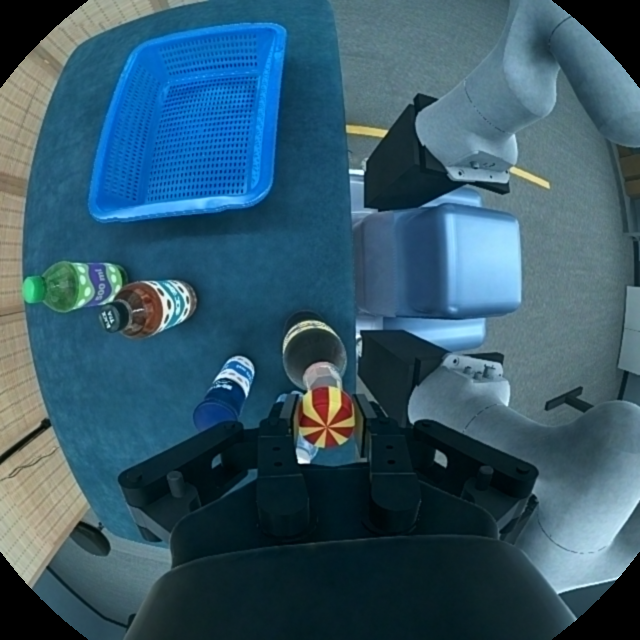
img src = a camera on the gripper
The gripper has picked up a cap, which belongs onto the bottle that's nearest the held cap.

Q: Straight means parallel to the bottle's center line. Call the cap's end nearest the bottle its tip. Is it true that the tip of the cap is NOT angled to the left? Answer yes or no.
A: yes
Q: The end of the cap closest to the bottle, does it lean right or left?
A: It leans right.
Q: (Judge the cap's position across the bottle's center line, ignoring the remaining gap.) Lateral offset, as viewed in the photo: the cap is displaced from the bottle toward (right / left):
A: Left
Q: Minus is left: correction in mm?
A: 4 mm
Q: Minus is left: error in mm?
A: -4 mm
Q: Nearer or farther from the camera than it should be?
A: nearer
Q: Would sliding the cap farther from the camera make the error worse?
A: No
